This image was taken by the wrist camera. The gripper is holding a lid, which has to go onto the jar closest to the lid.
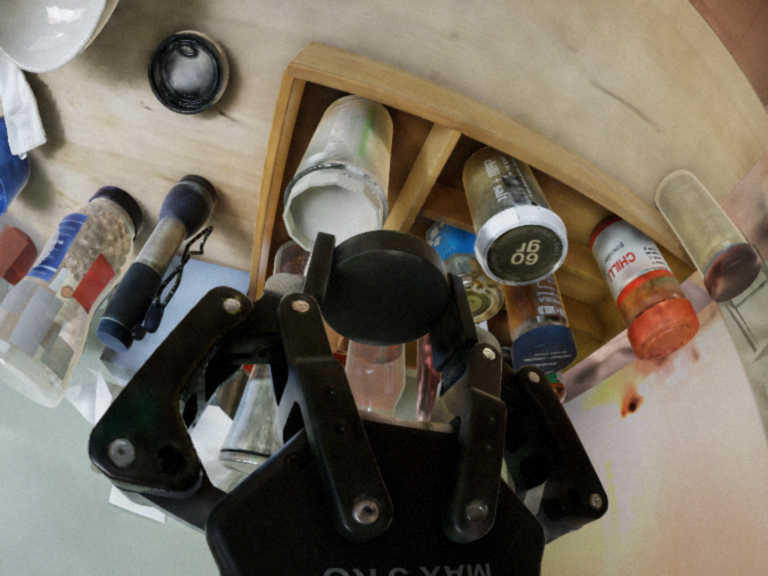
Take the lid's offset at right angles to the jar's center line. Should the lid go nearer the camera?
Yes

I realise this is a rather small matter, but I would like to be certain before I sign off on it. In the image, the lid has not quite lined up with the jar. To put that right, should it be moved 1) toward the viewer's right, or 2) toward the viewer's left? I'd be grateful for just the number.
2

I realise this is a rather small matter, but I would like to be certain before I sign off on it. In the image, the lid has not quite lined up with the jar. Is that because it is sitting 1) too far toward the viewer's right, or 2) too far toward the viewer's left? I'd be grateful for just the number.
1

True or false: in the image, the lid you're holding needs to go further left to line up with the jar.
True

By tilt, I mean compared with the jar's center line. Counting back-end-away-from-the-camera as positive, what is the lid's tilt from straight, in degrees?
-8 degrees

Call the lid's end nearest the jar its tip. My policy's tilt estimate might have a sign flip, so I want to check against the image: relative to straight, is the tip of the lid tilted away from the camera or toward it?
The tip is tilted away from the camera.

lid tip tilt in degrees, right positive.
-3
